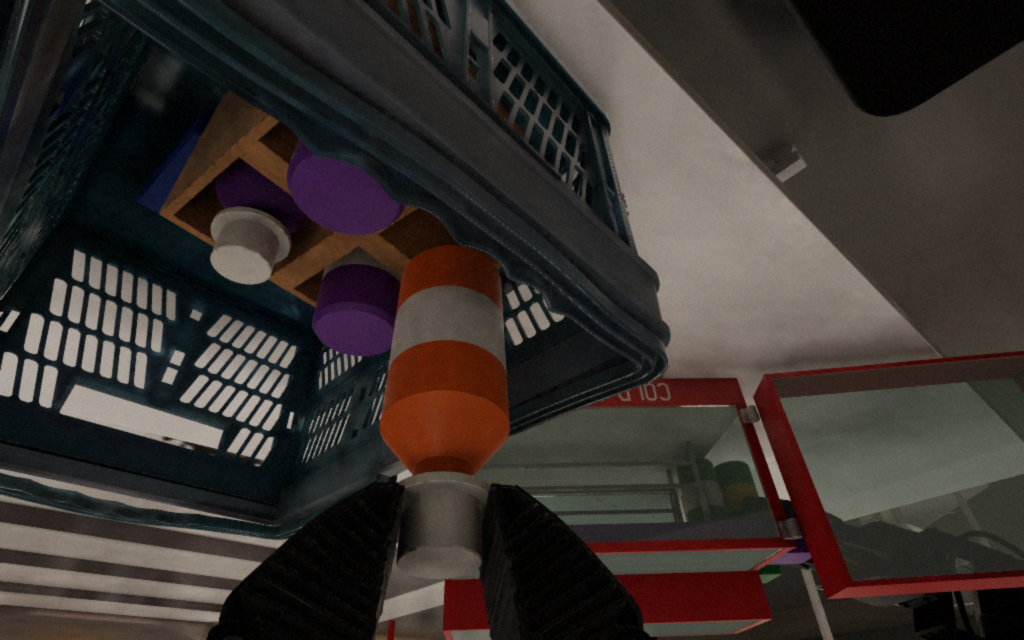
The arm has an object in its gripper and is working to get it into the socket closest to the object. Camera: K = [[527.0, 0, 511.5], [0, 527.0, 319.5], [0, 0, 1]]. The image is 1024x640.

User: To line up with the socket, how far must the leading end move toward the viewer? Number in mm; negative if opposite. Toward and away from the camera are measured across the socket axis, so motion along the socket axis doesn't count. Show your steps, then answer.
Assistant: Leading end at [451, 280], socket at [453, 240]
Gap along the axis ≈ 27.4 mm
Pushed straight in, it lands at [454, 235]
Its miss has a component of 5.7 px toward the viewer
Scale that way ≈ 1.67 px/mm
Offset = 5.7 / 1.67 = 3.4 mm
=> -3.4
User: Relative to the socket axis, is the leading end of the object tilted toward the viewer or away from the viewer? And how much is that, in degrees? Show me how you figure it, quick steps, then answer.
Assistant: Leading end at [451, 280]
50 mm back along its center line: [447, 376]
If it were straight, that would be at [447, 386]
The difference has a component of 9.6 px toward the viewer
At about 1.54 px/mm, that's 9.6 / 1.54 = 6.2 mm
Its rear end leans asin(6.2 / 50) = 7° that way, so its leading end points away from the viewer
=> Away, 7 degrees
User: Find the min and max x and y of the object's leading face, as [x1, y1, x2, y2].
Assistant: [404, 242, 498, 314]
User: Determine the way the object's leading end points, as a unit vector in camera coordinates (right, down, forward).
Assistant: [-0.05, -0.70, 0.71]
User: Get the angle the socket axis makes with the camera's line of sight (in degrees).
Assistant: 43 degrees
